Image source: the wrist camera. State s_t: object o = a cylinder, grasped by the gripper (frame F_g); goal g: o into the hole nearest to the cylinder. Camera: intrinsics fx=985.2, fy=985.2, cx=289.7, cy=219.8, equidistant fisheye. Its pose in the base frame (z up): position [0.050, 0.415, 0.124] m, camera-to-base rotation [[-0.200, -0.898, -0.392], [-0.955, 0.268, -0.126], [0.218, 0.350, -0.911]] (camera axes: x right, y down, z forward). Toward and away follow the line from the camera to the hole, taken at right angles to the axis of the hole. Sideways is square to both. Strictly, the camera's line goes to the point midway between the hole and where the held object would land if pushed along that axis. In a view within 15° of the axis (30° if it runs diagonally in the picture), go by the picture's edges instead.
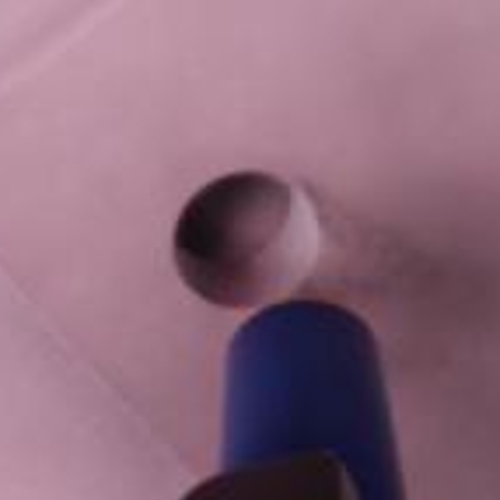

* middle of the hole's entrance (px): (246, 242)
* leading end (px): (303, 364)
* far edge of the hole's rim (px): (274, 300)
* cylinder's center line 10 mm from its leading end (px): (307, 427)
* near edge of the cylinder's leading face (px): (273, 302)
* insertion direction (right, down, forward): [-0.22, -0.35, 0.91]
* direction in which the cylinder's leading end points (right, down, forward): [-0.02, -0.45, 0.90]
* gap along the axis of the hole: 20.9 mm
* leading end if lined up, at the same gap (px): (285, 322)
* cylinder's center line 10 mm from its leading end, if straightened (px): (328, 417)
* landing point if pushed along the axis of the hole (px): (262, 279)

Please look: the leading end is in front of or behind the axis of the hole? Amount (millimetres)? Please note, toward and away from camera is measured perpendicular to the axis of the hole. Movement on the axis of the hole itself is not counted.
5.2 mm behind

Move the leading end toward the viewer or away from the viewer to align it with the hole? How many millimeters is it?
5.2 mm toward

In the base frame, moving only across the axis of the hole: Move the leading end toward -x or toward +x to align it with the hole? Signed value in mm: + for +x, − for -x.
5.2

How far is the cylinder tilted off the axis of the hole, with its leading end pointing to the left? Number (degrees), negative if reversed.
-13

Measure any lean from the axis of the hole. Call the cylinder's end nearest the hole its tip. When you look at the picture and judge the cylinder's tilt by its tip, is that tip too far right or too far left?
The tip is too far right.

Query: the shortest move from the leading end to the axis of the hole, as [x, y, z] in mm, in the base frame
[5.2, 0.8, 0.0]

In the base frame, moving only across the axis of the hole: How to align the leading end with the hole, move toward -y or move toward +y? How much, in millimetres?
0.8 mm +y

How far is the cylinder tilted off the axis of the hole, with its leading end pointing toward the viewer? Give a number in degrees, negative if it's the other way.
1
